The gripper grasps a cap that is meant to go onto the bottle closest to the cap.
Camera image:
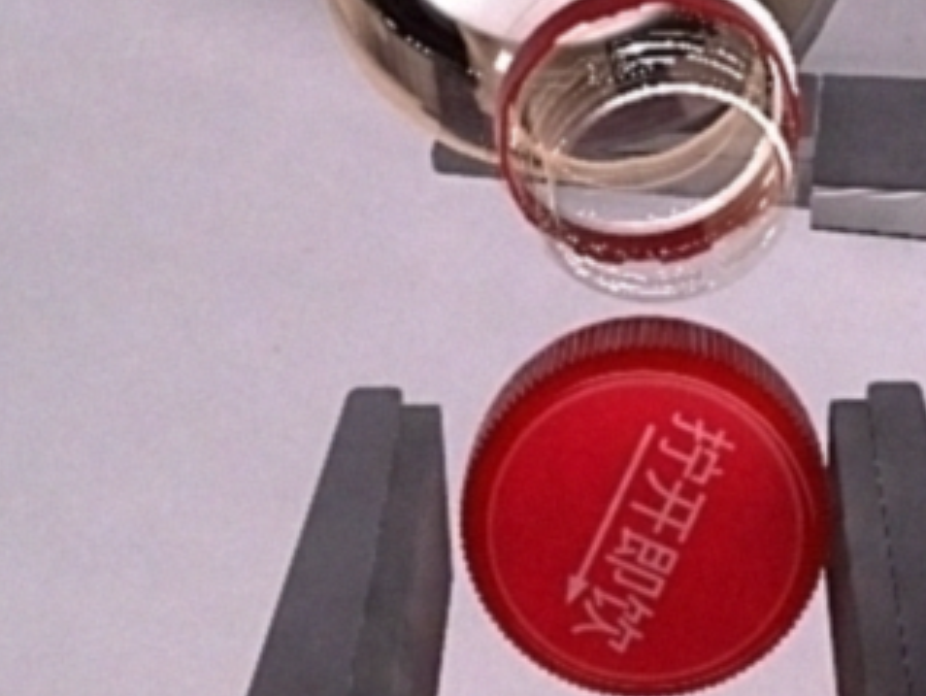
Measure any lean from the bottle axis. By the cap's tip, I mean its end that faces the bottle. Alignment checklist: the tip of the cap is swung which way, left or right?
right

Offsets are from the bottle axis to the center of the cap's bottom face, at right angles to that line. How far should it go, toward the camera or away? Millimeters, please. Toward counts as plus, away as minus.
+4.6 mm

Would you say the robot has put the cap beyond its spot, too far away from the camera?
Yes

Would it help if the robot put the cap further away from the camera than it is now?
No

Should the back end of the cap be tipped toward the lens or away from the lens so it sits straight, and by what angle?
Away from the lens, 24°

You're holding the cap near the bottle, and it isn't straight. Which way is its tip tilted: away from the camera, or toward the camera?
away

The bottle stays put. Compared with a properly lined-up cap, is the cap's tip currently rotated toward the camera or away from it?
The tip is rotated 24° away from the camera.

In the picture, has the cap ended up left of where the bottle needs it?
Yes
